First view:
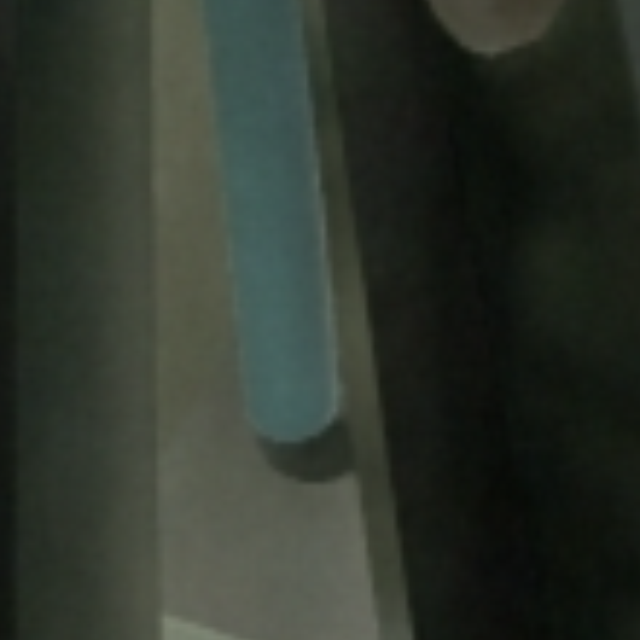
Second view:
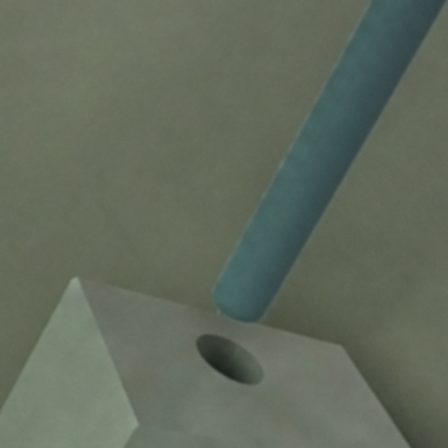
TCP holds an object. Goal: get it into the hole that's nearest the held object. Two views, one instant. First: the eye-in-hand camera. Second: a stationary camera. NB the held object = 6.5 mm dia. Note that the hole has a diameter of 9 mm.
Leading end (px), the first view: [291, 407]
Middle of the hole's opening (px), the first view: [316, 429]
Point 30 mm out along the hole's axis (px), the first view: [296, 155]
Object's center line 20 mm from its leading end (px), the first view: [275, 241]
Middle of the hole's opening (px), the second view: [230, 359]
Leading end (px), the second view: [234, 310]
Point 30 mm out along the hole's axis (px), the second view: [368, 142]
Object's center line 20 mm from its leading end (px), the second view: [318, 161]
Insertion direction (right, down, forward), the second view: [-0.49, 0.78, 0.39]
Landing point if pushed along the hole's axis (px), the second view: [208, 351]
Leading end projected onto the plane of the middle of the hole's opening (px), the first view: [296, 459]

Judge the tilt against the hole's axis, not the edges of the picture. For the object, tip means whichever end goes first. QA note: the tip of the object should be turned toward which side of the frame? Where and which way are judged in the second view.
Left

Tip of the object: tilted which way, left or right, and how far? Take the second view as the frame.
2.2° to the right

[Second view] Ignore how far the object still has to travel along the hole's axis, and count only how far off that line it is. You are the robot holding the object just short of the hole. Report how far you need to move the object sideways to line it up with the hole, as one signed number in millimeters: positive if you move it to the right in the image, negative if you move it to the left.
+2.6 mm

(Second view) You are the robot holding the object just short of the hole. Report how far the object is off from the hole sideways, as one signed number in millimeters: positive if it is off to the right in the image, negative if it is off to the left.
-2.6 mm

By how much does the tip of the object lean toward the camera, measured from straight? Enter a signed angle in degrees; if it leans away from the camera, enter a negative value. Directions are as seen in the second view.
-3.5°

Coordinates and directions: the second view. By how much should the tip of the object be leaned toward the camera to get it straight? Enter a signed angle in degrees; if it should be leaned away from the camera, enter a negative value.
3.5°

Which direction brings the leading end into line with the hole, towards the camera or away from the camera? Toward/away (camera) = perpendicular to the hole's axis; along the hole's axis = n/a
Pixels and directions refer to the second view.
Away

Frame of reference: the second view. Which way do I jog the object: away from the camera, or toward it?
away

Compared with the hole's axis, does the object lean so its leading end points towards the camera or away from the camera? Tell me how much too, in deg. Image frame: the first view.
4.2 degrees away
